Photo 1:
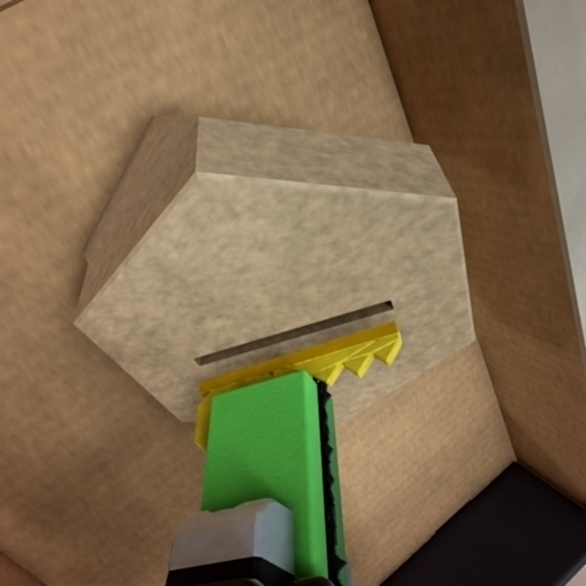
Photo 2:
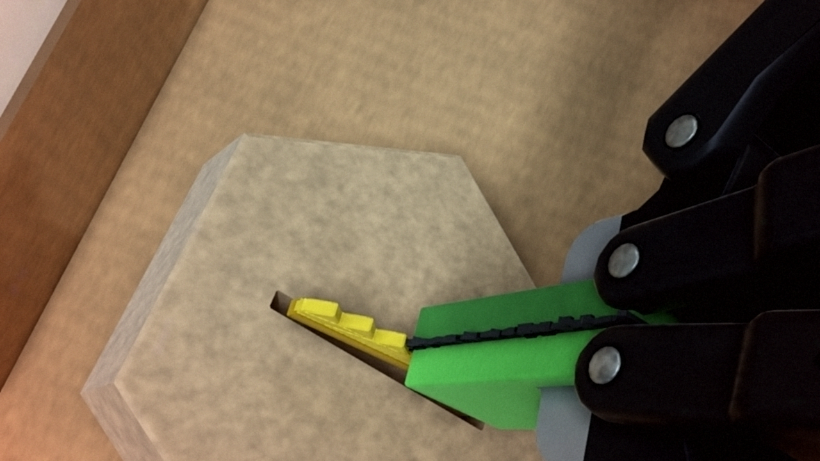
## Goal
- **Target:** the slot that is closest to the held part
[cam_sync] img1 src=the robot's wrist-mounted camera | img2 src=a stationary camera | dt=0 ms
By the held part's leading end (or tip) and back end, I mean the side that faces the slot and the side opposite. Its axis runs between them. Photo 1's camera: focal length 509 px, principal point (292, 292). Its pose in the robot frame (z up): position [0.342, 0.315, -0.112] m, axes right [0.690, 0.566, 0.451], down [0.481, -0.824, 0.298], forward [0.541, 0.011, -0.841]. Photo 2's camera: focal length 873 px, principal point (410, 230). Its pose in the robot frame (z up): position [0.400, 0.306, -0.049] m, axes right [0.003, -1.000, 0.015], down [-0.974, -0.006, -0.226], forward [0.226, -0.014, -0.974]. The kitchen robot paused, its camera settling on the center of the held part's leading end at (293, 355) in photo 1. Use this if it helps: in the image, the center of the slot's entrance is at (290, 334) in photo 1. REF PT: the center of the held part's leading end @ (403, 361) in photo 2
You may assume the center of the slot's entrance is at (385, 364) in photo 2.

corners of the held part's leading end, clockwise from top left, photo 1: (199, 381), (395, 319), (399, 327), (206, 387)
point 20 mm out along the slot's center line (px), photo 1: (299, 407)
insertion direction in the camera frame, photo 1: [-0.10, -0.73, 0.68]
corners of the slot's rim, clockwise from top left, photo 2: (277, 289), (487, 414), (482, 431), (268, 307)
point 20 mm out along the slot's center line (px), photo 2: (450, 350)
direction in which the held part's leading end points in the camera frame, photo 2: [-0.60, 0.18, 0.78]
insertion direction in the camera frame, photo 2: [-0.57, 0.23, 0.79]
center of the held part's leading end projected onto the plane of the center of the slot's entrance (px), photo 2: (383, 365)
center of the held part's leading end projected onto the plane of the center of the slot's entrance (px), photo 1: (291, 333)
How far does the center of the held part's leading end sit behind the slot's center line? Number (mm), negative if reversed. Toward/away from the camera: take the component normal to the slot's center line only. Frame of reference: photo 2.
-0.4
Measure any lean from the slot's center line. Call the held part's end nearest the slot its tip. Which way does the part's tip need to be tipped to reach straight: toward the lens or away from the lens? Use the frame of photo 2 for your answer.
Away from the lens, by 1.8°.
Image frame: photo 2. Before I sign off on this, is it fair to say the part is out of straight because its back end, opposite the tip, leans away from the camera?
Yes
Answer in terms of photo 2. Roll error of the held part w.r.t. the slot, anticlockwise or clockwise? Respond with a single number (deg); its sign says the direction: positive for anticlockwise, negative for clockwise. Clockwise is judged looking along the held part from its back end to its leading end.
+6.4
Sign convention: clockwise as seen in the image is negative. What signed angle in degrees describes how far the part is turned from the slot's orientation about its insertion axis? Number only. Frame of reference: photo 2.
6.4
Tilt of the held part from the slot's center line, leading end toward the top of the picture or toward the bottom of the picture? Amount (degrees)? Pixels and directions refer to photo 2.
up, 3.4°
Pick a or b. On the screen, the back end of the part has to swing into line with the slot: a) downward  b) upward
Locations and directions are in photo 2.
b
